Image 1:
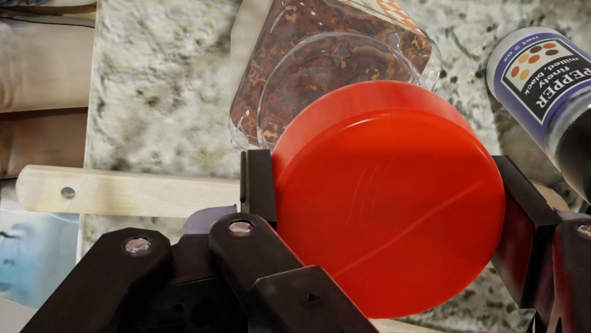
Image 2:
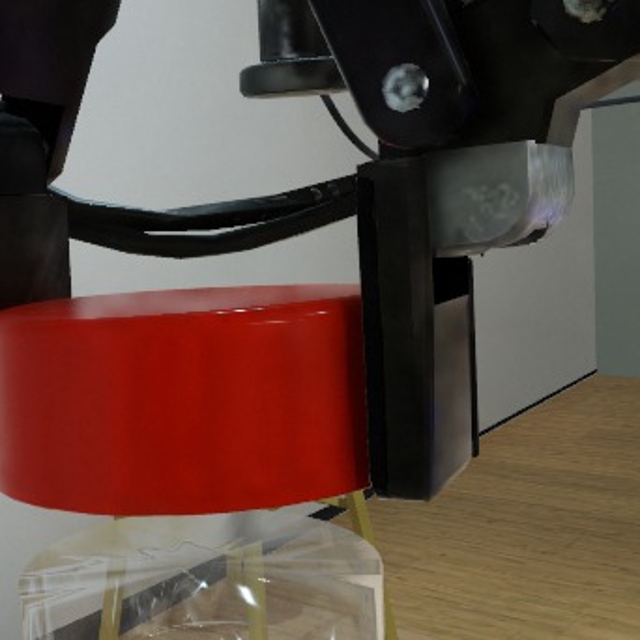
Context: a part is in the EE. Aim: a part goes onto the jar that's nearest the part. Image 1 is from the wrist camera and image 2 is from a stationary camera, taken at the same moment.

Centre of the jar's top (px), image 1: [351, 146]
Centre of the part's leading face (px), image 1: [373, 183]
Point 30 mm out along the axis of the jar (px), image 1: [370, 202]
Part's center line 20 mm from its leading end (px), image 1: [386, 221]
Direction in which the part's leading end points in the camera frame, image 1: [-0.05, -0.42, 0.91]
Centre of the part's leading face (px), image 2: [204, 462]
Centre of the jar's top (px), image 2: [198, 564]
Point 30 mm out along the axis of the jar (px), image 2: [184, 352]
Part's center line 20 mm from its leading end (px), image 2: [195, 313]
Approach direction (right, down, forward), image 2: [0.07, 0.99, 0.13]
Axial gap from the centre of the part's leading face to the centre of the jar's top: 15.7 mm
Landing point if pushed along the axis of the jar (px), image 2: [211, 574]
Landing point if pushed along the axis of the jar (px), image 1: [363, 155]
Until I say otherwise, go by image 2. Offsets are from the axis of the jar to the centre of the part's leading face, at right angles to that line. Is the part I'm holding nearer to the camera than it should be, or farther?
It's nearer than it should be.
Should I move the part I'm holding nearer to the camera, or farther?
I should move it farther.
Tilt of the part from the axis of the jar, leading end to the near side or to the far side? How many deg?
Near side, 4°
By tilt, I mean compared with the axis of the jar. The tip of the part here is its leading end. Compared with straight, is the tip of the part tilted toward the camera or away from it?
The tip is tilted 4° toward the camera.
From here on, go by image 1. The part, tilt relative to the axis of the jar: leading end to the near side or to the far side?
Far side
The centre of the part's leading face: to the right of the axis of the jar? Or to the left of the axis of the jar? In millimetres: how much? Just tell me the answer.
Right, 2.2 mm
